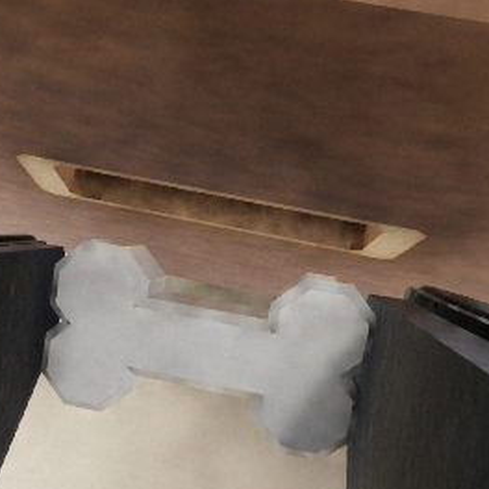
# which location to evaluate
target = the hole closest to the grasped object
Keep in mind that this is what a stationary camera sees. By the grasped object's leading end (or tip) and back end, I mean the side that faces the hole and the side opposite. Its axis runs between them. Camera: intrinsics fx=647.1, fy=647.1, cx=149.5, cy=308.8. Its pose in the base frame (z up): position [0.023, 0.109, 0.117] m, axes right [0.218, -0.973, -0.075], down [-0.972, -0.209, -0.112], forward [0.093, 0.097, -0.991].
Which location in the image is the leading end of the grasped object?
(219, 259)
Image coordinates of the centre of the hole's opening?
(213, 210)
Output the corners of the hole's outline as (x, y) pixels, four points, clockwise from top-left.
(50, 163), (388, 228), (359, 252), (71, 194)
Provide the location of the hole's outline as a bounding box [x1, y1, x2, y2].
[50, 163, 388, 252]
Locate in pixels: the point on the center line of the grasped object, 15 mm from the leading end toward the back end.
(195, 400)
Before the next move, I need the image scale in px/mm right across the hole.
9.6
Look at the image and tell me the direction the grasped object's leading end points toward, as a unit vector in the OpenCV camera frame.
[0.15, -0.98, -0.15]
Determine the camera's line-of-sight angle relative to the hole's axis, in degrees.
75°
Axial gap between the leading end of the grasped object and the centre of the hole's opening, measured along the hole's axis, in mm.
5.2 mm
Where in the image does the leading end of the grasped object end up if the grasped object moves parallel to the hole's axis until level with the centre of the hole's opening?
(229, 211)
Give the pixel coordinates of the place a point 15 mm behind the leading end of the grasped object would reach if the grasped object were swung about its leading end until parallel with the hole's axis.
(188, 404)
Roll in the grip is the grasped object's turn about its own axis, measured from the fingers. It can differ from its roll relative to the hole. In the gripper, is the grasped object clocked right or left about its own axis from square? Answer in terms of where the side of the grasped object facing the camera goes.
Left
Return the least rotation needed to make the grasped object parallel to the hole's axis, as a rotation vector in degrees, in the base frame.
[0, 14, -2]
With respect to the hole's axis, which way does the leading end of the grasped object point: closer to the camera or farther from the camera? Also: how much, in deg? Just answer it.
Closer, 14°
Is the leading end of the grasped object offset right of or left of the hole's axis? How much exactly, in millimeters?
Right, 1.7 mm
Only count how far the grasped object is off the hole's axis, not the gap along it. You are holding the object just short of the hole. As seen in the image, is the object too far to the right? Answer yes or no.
Yes
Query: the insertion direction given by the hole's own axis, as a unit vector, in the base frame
[1.00, 0.00, 0.00]
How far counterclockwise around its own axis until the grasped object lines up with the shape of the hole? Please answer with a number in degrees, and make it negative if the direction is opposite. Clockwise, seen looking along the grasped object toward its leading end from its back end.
-6
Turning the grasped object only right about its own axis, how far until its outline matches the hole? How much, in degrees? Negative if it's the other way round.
6
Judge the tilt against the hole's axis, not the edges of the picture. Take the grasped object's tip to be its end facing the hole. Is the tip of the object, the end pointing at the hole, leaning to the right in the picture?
No
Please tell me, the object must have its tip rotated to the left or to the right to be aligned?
To the right.
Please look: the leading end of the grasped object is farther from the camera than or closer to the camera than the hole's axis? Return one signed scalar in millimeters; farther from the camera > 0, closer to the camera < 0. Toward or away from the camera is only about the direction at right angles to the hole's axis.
-0.8
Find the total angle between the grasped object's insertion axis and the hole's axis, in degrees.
15°
